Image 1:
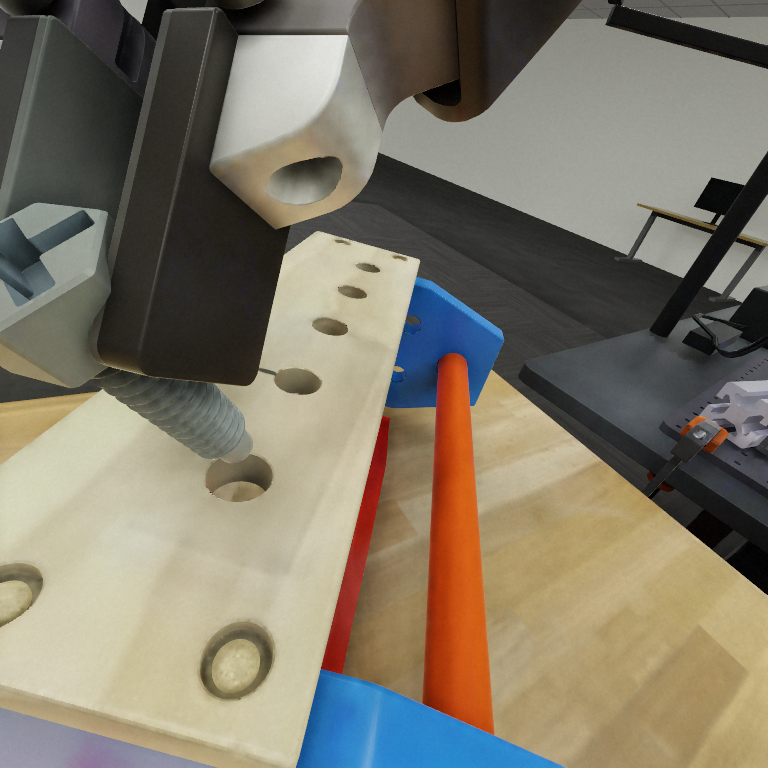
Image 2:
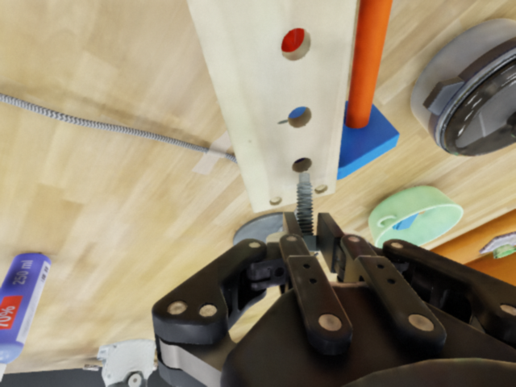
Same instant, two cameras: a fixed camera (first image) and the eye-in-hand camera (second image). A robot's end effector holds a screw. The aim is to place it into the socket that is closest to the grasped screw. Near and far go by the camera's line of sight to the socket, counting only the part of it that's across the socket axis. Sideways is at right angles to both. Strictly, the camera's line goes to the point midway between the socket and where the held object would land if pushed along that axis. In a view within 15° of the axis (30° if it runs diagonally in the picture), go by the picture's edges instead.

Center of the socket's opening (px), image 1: [240, 475]
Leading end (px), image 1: [237, 447]
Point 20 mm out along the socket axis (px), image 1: [242, 404]
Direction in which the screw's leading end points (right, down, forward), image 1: [0.12, 0.50, 0.86]
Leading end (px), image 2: [304, 173]
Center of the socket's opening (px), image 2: [302, 165]
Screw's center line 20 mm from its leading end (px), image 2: [304, 202]
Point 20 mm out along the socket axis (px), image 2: [311, 186]
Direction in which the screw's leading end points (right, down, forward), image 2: [0.01, -0.99, 0.17]
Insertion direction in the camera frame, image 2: [-0.19, -0.75, 0.63]
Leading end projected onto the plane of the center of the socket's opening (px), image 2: [300, 165]
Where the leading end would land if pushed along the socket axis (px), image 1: [236, 473]

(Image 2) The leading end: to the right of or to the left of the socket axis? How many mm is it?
0.9 mm left

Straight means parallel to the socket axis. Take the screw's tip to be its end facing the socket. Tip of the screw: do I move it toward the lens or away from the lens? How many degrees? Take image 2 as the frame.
Away from the lens, 25°

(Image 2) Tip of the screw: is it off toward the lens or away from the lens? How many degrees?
Toward the lens, 25°

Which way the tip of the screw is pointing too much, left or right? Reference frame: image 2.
It points too much to the right.

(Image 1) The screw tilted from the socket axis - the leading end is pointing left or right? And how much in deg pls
25° right

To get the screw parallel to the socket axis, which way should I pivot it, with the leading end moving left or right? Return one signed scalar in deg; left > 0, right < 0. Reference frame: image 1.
25
